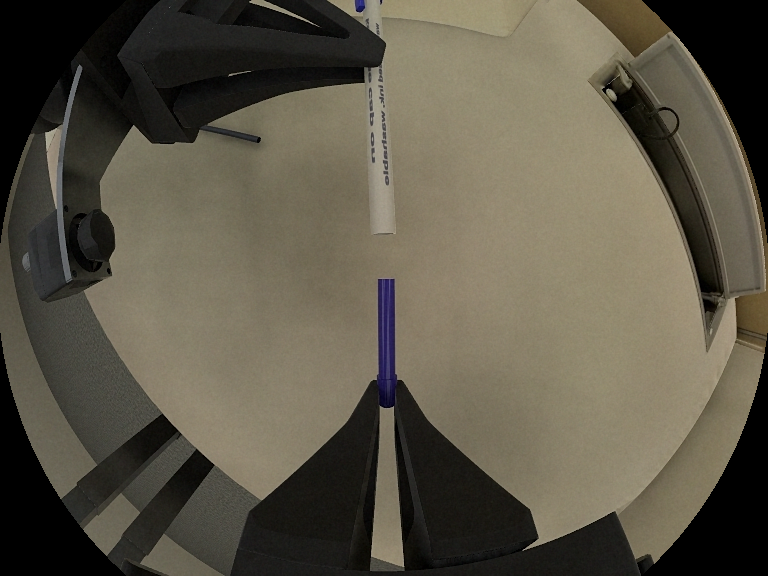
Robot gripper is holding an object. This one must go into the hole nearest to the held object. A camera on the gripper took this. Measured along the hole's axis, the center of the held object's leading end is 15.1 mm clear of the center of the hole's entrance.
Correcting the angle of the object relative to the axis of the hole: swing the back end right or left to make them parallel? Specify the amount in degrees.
right, 2°
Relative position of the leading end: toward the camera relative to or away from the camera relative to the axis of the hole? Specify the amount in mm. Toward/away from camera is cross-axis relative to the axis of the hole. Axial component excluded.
Unclear from this view: probably between 2.0 mm toward and 14.0 mm away. A closer look or another angle would help.
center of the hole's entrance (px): (383, 233)
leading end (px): (386, 278)
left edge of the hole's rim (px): (372, 234)
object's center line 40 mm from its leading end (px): (387, 384)
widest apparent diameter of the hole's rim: 21 px
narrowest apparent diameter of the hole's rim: 2 px
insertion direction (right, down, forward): [-0.05, -0.99, -0.11]
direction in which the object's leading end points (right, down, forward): [-0.01, -1.00, -0.09]
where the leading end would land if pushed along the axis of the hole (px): (384, 235)
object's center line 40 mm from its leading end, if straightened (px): (391, 383)
